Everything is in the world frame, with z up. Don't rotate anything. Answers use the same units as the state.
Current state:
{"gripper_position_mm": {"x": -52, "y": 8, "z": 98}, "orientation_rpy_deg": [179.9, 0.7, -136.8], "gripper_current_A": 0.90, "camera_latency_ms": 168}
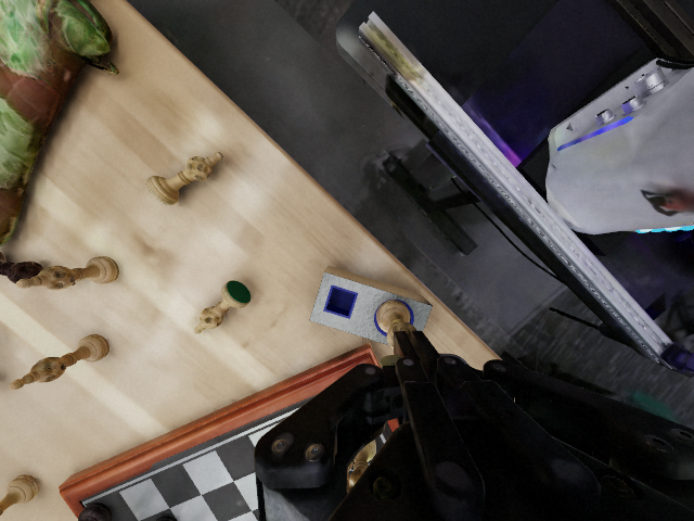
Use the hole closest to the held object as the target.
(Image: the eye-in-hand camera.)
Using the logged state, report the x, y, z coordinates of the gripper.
{"x": -52, "y": 8, "z": 98}
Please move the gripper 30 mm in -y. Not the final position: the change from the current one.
{"x": 0, "y": -30, "z": 0}
